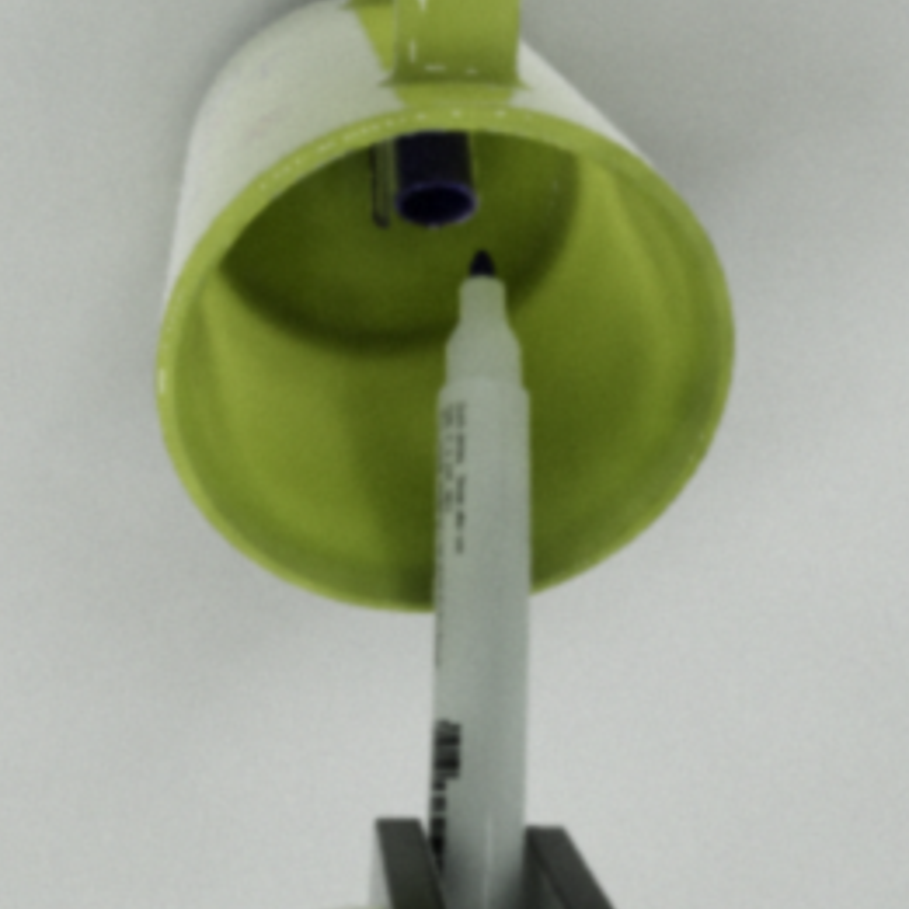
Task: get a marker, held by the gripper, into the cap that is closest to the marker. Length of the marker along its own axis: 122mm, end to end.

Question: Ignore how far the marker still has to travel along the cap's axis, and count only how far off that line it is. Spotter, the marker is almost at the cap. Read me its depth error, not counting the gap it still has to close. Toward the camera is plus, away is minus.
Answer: +1.9 mm

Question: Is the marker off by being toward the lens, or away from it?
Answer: Toward the lens, 1.9 mm.

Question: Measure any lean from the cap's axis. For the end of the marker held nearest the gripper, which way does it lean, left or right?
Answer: left

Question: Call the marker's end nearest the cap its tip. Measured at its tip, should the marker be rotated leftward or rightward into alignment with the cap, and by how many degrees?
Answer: Leftward, 3.8°

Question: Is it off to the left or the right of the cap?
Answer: right

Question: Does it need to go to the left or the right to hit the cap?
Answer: left
